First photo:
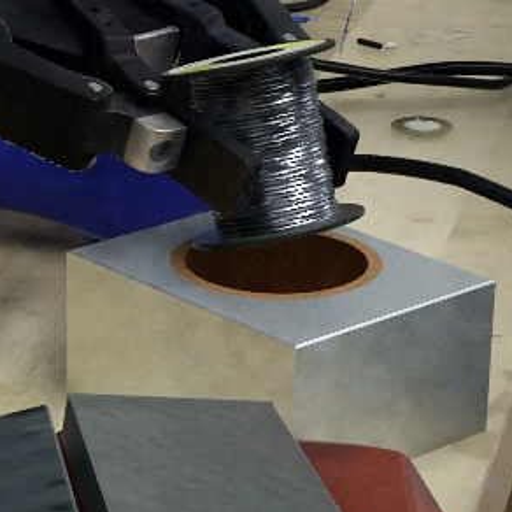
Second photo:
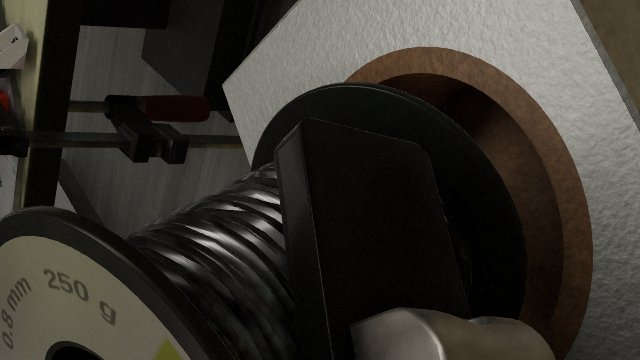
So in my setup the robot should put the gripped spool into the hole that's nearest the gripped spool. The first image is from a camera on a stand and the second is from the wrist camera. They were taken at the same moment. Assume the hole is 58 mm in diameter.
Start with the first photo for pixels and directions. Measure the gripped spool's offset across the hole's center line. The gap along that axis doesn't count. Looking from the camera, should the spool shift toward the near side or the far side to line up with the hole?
Far side
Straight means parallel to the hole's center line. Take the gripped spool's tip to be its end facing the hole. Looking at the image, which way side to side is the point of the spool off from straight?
Right
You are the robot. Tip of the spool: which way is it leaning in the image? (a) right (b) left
a
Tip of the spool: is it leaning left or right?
Right.
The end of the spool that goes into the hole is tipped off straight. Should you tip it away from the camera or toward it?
away
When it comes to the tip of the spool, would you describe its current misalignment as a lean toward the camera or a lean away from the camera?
Toward
